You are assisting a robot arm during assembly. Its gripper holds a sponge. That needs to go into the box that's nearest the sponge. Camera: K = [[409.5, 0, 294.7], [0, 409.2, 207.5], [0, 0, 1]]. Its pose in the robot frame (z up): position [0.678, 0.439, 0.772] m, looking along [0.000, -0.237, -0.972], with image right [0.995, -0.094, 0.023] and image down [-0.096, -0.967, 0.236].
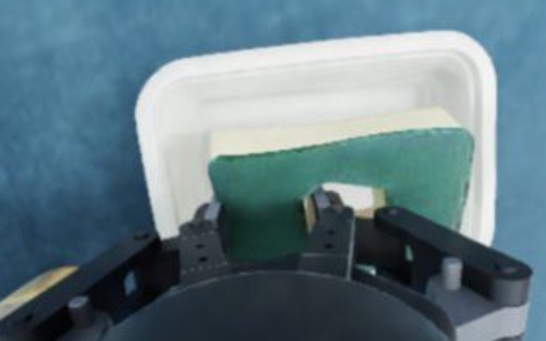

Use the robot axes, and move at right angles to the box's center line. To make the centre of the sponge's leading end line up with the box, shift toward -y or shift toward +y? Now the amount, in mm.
+y, 6.2 mm
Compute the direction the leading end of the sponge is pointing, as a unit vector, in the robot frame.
[-0.03, 0.33, -0.94]
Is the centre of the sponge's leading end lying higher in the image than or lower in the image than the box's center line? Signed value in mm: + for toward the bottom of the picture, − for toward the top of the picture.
6.0
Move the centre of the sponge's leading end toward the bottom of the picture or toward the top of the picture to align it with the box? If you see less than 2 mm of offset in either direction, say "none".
Up
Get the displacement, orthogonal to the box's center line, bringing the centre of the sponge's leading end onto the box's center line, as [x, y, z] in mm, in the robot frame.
[-1.4, 6.2, 0.0]
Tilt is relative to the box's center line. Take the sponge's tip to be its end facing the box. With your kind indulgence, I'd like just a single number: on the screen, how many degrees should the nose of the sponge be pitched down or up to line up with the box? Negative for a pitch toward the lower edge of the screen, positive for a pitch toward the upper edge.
-19°
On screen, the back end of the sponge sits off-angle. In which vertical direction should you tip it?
Up
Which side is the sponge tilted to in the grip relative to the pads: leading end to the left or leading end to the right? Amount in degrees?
Can't tell exactly from this view: somewhere between 30 degrees left and 45 degrees right. A closer look or another angle would help.
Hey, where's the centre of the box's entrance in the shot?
(323, 171)
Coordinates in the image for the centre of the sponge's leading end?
(329, 187)
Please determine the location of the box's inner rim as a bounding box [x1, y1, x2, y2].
[145, 44, 483, 284]
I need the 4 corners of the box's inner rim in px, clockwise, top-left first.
(145, 77), (483, 44), (480, 255), (181, 284)
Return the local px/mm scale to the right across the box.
1.9
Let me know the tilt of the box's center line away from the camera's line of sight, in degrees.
10 degrees
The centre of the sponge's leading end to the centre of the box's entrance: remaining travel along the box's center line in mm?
Unclear from nearly end-on: roughly 4 to 27 mm. A look from the side would help.
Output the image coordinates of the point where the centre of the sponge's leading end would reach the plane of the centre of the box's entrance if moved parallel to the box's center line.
(326, 183)
